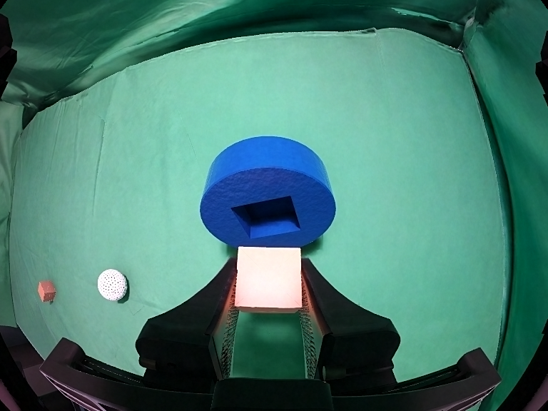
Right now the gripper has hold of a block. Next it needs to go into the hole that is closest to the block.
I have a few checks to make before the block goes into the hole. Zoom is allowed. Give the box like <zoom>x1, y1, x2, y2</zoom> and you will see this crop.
<zoom>140, 140, 370, 370</zoom>
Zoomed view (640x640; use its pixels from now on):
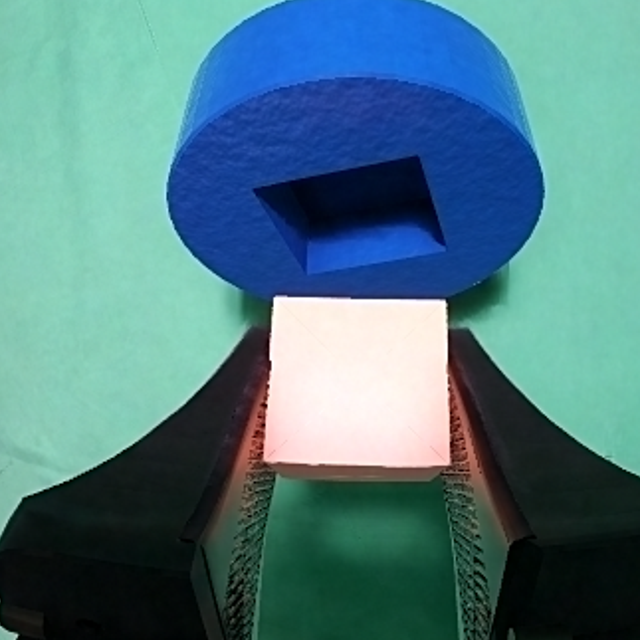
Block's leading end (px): (359, 325)
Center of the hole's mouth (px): (355, 222)
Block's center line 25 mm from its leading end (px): (356, 450)
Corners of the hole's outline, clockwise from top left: (251, 188), (418, 155), (447, 250), (306, 274)
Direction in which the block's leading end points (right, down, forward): [0.01, -0.85, 0.52]
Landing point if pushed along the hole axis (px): (357, 213)
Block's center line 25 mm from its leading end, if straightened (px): (361, 445)
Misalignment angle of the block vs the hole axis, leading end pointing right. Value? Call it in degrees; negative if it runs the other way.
2
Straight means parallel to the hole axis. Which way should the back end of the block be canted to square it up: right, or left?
It should be canted right.
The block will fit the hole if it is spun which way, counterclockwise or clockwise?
counterclockwise
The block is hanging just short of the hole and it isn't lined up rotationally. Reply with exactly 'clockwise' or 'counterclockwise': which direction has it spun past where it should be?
clockwise
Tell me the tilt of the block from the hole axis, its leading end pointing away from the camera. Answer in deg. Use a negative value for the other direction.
-9
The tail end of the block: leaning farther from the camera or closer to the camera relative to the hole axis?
Farther
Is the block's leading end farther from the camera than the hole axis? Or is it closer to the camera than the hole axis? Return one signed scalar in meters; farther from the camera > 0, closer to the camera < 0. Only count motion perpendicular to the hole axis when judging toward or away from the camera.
-0.0032
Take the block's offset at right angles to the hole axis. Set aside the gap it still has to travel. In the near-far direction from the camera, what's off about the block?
It's too near the camera.
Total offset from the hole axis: 0.0033 m
